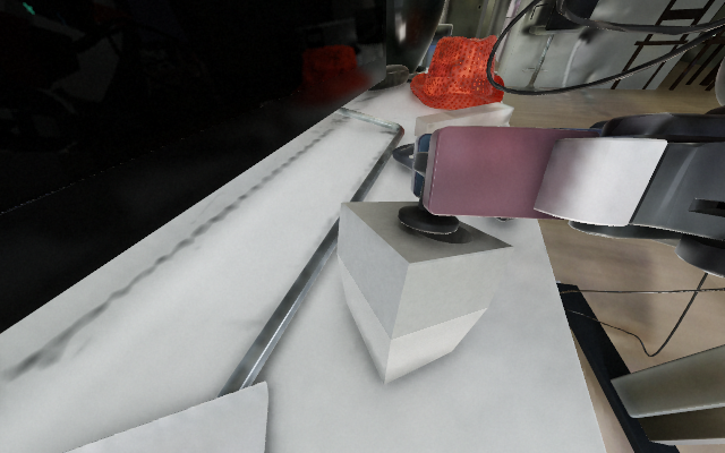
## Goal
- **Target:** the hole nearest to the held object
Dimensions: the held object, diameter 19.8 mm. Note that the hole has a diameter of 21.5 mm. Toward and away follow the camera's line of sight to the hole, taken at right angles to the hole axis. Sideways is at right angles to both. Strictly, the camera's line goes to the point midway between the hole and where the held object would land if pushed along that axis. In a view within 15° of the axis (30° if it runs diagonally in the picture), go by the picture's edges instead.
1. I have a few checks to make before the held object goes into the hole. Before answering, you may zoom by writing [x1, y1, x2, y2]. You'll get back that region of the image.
[330, 160, 520, 350]
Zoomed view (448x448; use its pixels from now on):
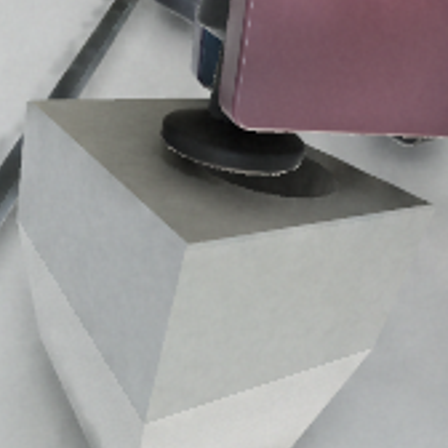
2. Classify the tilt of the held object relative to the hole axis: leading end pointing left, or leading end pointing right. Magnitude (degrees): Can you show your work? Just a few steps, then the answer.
Leading end at [228, 148]
10 mm back along its center line: [244, 80]
If it were straight, that would be at [244, 81]
The difference has a component of 0.9 px left
At about 7.58 px/mm, that's 0.9 / 7.58 = 0.1 mm
Its rear end leans asin(0.1 / 10) = 1° that way, so its leading end points right
Final answer: Right, 1°
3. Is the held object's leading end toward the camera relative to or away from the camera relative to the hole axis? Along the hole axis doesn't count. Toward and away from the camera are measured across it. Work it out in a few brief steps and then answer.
Leading end at [228, 148], hole at [260, 164]
Gap along the axis ≈ 2.7 mm
Pushed straight in, it lands at [223, 165]
Its miss has a component of 9.6 px toward the camera
Scale that way ≈ 2.29 px/mm
Offset = 9.6 / 2.29 = 4.2 mm
Final answer: Toward
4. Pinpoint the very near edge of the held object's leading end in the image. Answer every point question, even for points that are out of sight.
[219, 171]
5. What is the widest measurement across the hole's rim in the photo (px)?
152 px
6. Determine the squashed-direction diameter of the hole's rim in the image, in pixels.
48 px
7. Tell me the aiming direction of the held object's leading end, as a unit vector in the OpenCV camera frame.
[-0.11, 0.92, 0.37]
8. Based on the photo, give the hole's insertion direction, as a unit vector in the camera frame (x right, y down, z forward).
[-0.12, 0.92, 0.38]
